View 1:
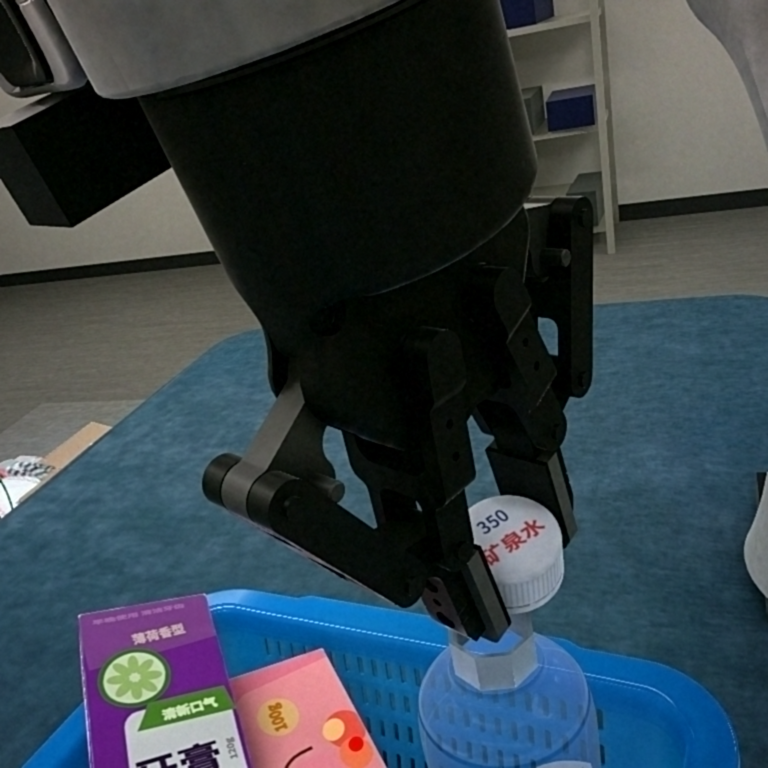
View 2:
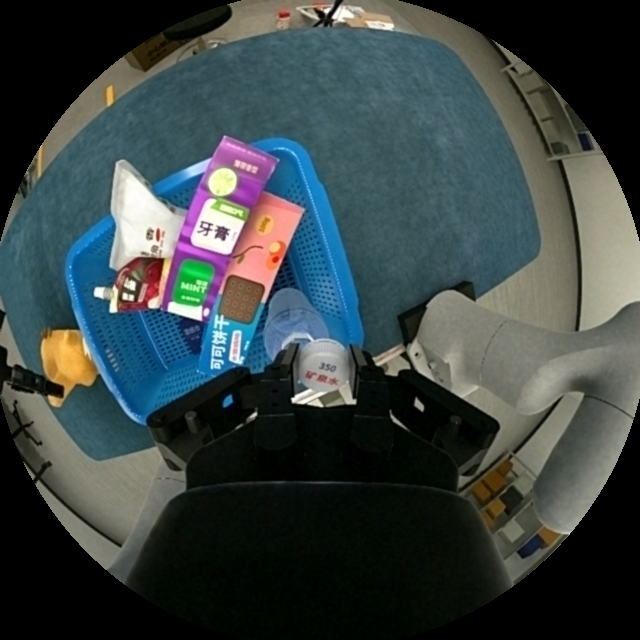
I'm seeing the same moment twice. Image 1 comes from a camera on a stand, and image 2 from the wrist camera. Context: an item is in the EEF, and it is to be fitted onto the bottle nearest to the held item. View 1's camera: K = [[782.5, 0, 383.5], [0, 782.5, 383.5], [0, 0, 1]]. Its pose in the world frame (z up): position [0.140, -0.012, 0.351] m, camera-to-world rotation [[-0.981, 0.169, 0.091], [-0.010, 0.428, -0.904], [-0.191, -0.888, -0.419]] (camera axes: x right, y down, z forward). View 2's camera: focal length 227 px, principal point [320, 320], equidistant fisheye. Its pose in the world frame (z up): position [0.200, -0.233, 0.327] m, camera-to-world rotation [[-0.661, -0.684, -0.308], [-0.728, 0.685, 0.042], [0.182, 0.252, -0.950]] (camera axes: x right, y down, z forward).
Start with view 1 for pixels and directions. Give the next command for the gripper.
Tilt the item's rear end 16 degrees farther from the camera, pivoting on its leading end. Move the item 9.1 mm left and 11.6 mm closer to the camera. Then push it straight on.
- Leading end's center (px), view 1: [509, 567]
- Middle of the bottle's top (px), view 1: [489, 625]
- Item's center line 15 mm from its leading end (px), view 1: [506, 538]
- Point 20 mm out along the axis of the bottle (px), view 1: [480, 574]
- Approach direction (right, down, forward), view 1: [0.19, 0.89, 0.42]
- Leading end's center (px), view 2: [324, 359]
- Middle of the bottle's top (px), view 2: [300, 355]
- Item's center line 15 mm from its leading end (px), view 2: [324, 373]
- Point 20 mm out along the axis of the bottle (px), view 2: [304, 367]
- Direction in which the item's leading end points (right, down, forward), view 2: [0.01, -0.44, 0.90]
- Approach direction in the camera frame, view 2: [-0.18, -0.25, 0.95]
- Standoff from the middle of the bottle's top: 11.4 mm
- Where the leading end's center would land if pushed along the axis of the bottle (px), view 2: [320, 352]
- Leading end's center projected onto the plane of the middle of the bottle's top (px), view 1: [514, 596]
